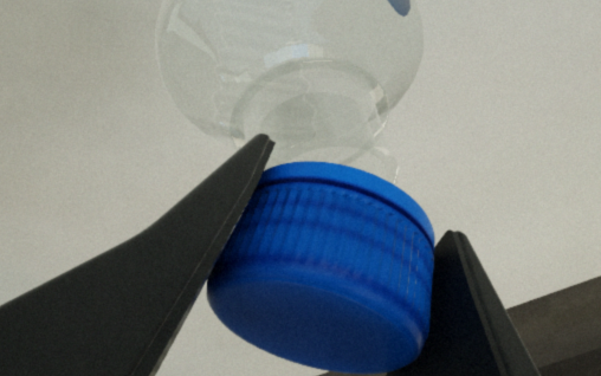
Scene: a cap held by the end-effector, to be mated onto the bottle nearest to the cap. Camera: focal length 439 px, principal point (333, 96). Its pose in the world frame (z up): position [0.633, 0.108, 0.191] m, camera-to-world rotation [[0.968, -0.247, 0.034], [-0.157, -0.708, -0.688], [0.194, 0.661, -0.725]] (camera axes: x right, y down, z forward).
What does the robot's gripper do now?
Swing the cap's tail end 23° right and 4° away from the camera, pivoting on its leading end. Then guide it straight on.
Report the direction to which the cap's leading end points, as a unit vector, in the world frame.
[0.39, -0.08, -0.92]
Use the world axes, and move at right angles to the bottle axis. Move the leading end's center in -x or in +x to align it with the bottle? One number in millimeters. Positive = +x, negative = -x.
0.0
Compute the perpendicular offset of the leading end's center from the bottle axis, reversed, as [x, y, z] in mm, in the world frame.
[0.0, -0.4, 0.0]
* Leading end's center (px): (334, 226)
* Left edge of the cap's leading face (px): (244, 216)
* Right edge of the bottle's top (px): (399, 172)
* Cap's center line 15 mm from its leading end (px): (312, 319)
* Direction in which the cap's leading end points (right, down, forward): [0.21, -0.64, 0.74]
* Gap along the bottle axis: 7.7 mm
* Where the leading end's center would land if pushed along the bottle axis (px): (326, 188)
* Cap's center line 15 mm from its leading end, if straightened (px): (355, 321)
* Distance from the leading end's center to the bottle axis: 0.4 mm
